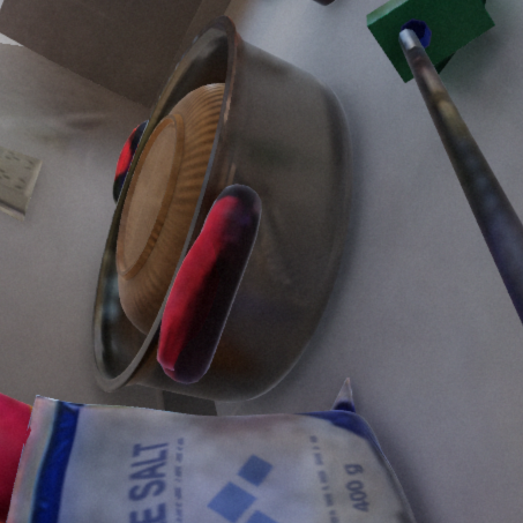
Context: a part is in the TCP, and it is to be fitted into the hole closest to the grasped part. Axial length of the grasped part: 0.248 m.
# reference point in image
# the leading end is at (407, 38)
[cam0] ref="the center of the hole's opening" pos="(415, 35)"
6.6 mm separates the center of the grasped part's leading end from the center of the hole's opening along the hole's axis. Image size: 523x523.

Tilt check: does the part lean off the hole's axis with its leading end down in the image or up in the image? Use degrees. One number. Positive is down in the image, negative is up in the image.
-1
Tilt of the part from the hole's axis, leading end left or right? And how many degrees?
left, 2 deg
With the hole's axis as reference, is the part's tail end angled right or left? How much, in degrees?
right, 2 deg
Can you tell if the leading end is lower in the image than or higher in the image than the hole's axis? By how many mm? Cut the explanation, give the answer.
0 mm
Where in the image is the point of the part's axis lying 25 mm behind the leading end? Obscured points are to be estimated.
(415, 54)
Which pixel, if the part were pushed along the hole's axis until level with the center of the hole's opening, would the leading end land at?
(406, 35)
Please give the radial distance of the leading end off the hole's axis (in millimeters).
4 mm
